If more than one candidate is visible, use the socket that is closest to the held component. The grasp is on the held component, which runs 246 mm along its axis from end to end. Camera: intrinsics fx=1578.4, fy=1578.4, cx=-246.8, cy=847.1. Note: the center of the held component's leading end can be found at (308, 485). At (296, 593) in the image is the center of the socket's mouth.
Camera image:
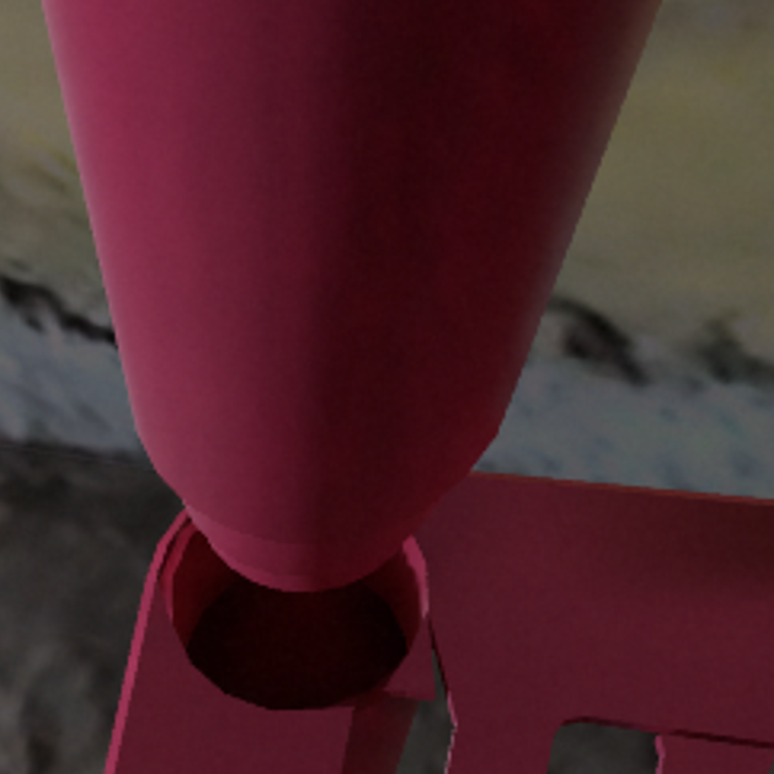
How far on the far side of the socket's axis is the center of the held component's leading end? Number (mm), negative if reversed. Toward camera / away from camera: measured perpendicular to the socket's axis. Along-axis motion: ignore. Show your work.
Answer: Bottom at (308, 485), socket at (296, 593)
Gap along the axis ≈ 10.7 mm
Pushed straight in, it lands at (306, 532)
Its miss has a component of 61.0 px further from the camera
Scale that way ≈ 10.82 px/mm
Offset = 61.0 / 10.82 = 5.6 mm
=> 5.6
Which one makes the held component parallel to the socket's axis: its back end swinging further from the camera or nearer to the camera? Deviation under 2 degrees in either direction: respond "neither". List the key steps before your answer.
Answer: If it were straight, the held component would be seen about 23° from end-on
It's seen about 19° from end-on
Its back end leans 23 - 19 = 4° nearer to the camera, so its bottom points further from the camera
=> Further
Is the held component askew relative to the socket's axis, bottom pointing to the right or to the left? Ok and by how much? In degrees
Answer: 0 degrees
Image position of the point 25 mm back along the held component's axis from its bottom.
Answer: (317, 363)
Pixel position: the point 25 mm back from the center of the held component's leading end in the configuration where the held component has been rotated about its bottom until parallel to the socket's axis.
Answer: (316, 339)
